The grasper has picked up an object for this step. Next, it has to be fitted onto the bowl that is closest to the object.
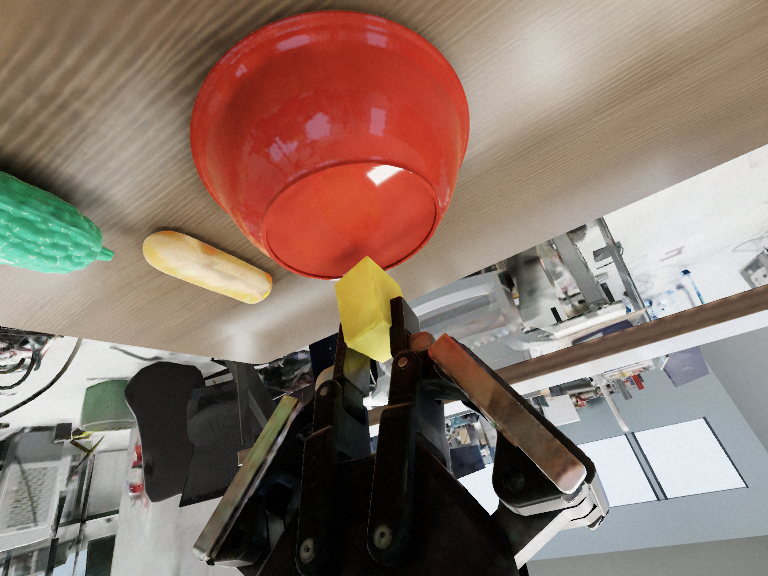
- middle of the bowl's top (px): (354, 232)
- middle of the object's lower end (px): (368, 284)
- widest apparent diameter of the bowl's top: 170 px
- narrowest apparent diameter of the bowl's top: 108 px
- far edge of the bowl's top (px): (363, 273)
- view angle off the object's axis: 58°
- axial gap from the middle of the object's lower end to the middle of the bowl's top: 21.9 mm
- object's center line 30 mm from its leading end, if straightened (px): (379, 333)
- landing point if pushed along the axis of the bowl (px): (361, 253)
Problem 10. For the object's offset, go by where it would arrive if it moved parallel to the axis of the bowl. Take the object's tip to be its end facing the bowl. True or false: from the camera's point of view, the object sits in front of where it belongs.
False
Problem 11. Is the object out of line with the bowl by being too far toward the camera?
No
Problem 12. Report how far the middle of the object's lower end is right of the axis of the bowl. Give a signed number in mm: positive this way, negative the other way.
+1.4
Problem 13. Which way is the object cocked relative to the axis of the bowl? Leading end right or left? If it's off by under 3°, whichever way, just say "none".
none
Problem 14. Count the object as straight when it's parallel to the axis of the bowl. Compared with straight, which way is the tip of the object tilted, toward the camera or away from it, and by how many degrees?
Away from the camera, 4°
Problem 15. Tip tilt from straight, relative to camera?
4° away from the camera.
